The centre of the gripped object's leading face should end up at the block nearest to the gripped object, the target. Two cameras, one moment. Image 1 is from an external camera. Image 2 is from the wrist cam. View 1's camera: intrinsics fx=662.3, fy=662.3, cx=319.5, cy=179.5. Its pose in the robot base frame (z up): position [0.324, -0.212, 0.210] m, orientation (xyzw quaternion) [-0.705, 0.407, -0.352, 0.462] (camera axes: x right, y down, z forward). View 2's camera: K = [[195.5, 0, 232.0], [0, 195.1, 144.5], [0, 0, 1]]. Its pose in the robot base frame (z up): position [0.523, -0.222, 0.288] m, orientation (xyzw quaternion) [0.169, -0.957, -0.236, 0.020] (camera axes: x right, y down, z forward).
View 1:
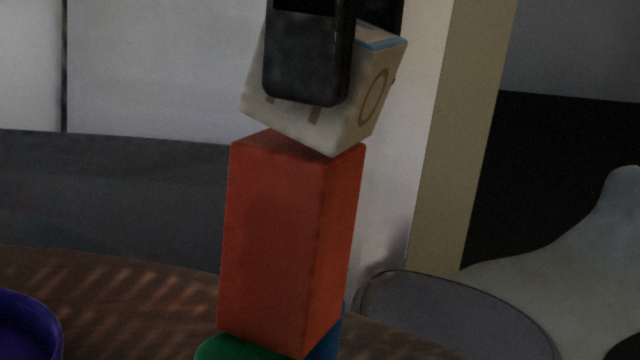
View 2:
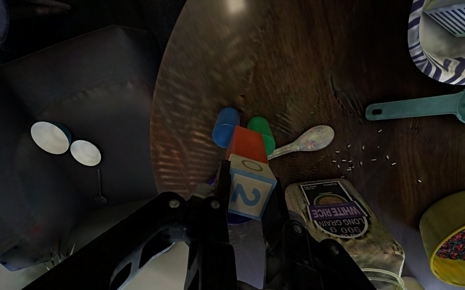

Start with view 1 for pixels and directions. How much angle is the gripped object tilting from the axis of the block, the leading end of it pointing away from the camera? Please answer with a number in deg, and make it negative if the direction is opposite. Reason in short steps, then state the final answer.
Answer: Leading end at (306, 124)
10 mm back along its center line: (317, 92)
If it were straight, that would be at (310, 90)
The difference has a component of 0.7 px towards the camera
At about 0.72 px/mm, that's 0.7 / 0.72 = 1.0 mm
Its tail end leans asin(1.0 / 10) = 6° that way, so its leading end points away from the camera
Answer: 6

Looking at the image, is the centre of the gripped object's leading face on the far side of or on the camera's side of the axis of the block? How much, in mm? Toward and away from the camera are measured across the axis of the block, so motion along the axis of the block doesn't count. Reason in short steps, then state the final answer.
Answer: View 1: leading end at (306, 124), block at (301, 142)
View 2: leading end at (243, 176), block at (245, 173)
Let g be the gap along the axis, d the offset away from view 1's camera, and s the offset to the right in view 1
s ≈ 0.9 mm
In view 1 it looks 5.0 mm out along the axis: 0.96 g + 0.27 d = 5.0
In view 2 it looks -1.6 mm across the axis (right is positive): -1.0 d - 0.04 s = -1.6
Solving: g = 4.8 mm, d = 1.6 mm
Answer: Far side, 1.6 mm

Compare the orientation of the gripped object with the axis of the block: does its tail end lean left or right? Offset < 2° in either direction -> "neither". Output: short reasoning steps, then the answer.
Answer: Leading end at (306, 124)
10 mm back along its center line: (317, 92)
If it were straight, that would be at (310, 90)
The difference has a component of 7.6 px right
At about 3.61 px/mm, that's 7.6 / 3.61 = 2.1 mm
Its tail end leans asin(2.1 / 10) = 12° that way, so its leading end points left
Answer: Right
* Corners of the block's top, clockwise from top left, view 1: (228, 140), (279, 122), (368, 143), (327, 166)
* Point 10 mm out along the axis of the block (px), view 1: (305, 107)
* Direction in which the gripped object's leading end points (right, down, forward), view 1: [-0.32, 0.86, 0.40]
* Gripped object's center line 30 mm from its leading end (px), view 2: (247, 195)
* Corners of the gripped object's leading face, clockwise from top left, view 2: (230, 152), (268, 164), (254, 197), (218, 187)
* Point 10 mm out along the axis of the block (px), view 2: (245, 180)
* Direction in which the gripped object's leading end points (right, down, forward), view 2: [-0.03, -0.26, 0.97]
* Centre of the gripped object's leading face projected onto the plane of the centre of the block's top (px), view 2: (243, 172)
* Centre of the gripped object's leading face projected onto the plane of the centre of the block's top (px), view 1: (304, 140)
